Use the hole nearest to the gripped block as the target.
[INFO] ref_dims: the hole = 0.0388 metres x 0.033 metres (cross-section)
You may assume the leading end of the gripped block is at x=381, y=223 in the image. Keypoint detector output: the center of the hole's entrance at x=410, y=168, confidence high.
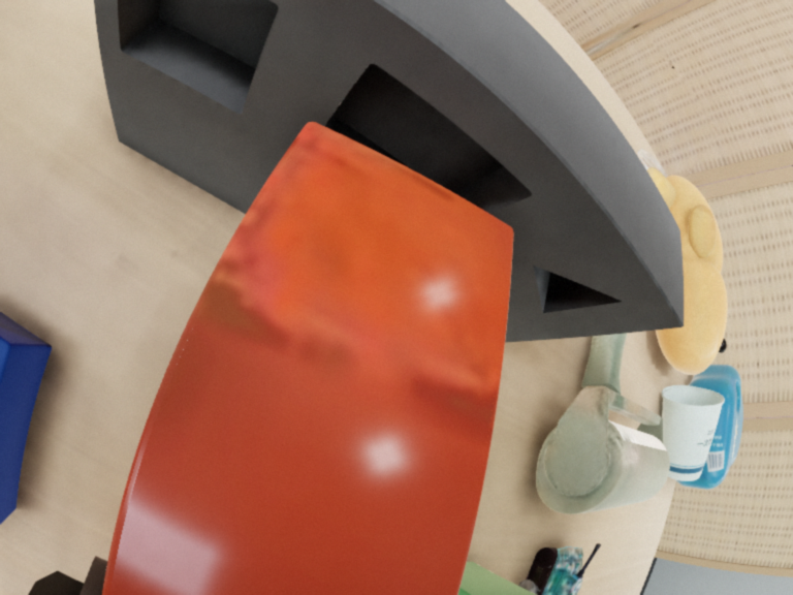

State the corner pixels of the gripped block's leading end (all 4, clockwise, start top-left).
x=309, y=116, x=516, y=224, x=427, y=294, x=277, y=227
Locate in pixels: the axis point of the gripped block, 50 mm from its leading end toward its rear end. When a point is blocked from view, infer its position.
x=289, y=510
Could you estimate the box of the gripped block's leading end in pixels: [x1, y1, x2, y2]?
[277, 116, 516, 294]
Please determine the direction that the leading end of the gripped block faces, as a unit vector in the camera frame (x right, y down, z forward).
[0.23, -0.84, 0.48]
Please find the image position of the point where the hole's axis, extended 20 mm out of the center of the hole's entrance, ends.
x=375, y=247
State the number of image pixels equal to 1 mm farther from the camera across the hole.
3.1
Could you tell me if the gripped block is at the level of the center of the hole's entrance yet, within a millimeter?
no
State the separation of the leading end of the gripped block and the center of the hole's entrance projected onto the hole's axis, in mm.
15.0 mm
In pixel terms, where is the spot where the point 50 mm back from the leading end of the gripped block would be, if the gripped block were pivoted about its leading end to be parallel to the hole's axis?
x=273, y=492
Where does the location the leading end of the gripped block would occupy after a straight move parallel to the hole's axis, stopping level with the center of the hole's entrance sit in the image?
x=407, y=166
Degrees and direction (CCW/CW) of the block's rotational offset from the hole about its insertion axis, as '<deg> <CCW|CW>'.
11 CCW
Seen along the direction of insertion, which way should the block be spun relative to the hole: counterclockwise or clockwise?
It should be spun clockwise.
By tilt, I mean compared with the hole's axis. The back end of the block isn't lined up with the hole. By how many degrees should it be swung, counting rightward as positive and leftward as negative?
-3°
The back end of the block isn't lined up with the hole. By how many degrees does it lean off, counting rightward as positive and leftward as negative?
+3°
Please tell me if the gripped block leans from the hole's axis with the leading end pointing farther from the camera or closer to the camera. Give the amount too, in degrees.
farther, 10 degrees
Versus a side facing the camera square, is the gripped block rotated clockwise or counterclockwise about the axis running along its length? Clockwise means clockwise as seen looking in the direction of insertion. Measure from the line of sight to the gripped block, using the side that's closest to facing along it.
clockwise
